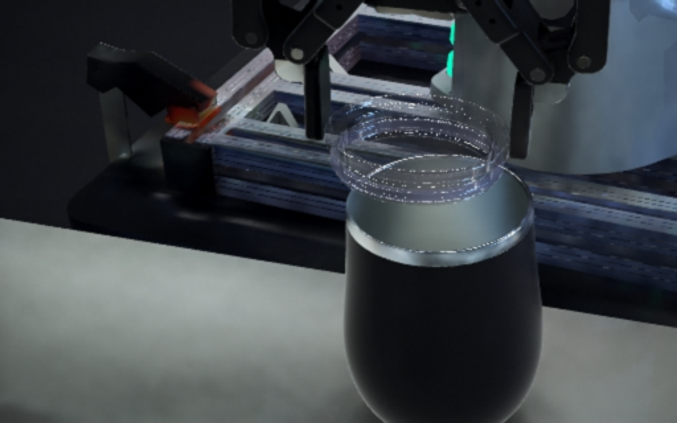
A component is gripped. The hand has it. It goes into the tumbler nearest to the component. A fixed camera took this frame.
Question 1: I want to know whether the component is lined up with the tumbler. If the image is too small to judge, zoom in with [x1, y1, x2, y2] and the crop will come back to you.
[240, 30, 580, 370]
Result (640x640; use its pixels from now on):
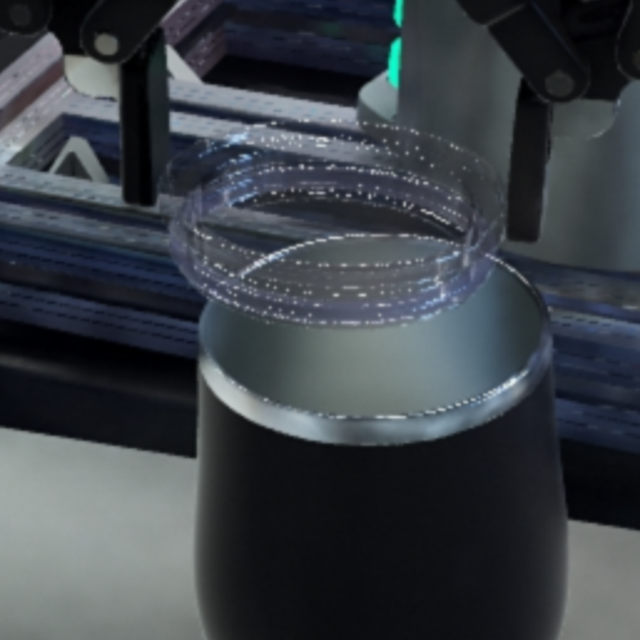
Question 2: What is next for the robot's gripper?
Swing the component's top 5 deg to the left and 5 deg nearer to the camera, pivoting on its leading end. Shift the component 8.9 mm to the right and 4.9 mm nearer to the camera. Then push it straight in.
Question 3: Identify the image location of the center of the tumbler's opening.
(373, 321)
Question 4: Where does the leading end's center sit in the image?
(331, 259)
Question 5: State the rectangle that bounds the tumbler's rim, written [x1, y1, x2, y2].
[207, 236, 541, 415]
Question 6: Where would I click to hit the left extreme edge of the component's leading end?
(175, 253)
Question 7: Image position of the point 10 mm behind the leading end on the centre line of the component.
(333, 218)
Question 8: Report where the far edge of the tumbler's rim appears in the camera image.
(369, 236)
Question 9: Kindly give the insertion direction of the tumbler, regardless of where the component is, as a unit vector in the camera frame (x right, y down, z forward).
[0.06, 0.84, 0.54]
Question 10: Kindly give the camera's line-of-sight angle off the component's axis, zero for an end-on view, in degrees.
64
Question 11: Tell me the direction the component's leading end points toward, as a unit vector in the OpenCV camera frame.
[-0.02, 0.88, 0.47]
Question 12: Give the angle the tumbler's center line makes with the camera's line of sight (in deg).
58
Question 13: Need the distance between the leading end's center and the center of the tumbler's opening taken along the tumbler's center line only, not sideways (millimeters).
13.6
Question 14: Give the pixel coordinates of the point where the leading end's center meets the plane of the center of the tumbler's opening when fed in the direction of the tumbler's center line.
(333, 310)
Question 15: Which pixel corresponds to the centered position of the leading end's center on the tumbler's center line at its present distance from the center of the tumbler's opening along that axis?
(371, 269)
